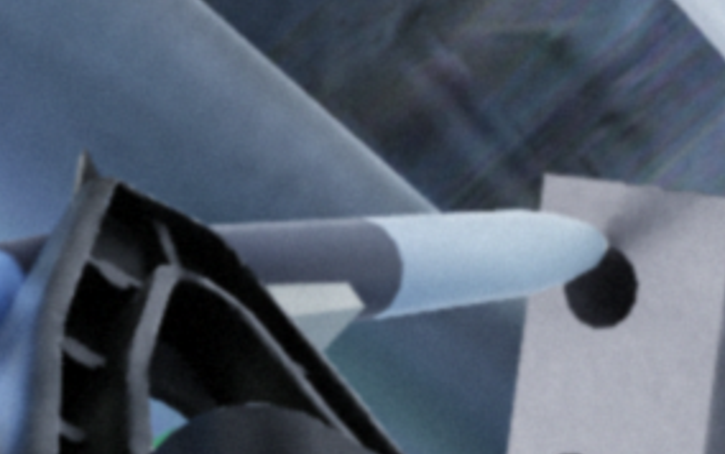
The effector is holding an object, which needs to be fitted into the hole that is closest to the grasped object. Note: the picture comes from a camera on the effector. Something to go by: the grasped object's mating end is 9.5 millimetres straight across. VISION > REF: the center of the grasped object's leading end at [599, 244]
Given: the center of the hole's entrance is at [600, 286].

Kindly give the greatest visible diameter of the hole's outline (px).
85

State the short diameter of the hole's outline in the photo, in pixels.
72

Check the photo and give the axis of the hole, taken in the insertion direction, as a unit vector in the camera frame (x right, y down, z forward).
[0.57, 0.09, 0.81]

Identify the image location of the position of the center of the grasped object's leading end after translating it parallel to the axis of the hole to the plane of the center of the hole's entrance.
[602, 245]

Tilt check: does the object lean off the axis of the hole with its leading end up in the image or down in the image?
Up

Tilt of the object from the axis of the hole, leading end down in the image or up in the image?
Up

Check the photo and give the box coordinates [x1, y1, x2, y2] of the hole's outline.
[564, 245, 637, 328]

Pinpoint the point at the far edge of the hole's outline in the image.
[564, 284]

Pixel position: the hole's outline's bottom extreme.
[598, 329]

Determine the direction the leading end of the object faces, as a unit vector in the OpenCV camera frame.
[0.43, 0.02, 0.90]

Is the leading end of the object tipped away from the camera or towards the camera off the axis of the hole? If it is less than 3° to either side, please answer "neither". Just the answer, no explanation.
Away
